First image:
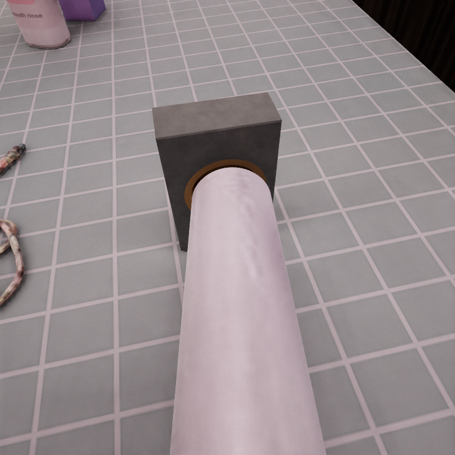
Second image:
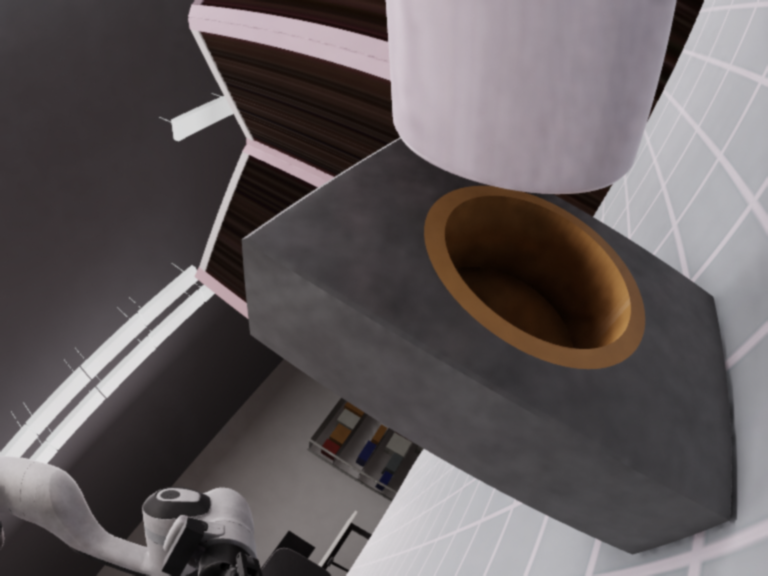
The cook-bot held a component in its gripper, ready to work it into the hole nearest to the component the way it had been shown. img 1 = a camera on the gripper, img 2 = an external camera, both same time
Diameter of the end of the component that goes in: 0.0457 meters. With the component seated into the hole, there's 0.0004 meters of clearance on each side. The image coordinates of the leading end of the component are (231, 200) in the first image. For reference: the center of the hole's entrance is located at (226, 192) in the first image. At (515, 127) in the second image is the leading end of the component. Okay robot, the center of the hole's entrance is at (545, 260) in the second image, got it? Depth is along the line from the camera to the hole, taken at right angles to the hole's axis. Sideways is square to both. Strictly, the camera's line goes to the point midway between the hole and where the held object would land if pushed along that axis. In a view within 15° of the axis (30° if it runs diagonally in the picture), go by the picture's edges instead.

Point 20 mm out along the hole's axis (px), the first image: (232, 214)
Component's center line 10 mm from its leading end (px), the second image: (521, 78)
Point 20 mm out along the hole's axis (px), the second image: (588, 186)
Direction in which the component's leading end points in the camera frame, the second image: [0.06, 0.65, 0.76]
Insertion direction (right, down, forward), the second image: [-0.20, 0.67, 0.72]
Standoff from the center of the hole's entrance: 24 mm
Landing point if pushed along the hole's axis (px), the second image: (474, 224)
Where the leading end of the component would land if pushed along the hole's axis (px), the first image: (223, 172)

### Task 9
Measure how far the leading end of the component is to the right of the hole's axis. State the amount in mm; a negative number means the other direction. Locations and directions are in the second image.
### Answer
-17

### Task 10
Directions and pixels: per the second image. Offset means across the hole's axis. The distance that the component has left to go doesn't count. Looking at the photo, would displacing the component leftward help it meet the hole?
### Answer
No

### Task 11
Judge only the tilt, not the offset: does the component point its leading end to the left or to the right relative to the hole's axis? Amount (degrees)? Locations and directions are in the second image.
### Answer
Right, 11.5 deg

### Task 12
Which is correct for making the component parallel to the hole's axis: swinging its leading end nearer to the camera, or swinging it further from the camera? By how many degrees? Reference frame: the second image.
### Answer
Nearer, 9.5 deg

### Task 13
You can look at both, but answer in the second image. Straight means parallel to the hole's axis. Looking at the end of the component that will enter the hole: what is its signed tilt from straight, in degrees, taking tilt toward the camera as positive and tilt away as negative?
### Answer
-9.5°
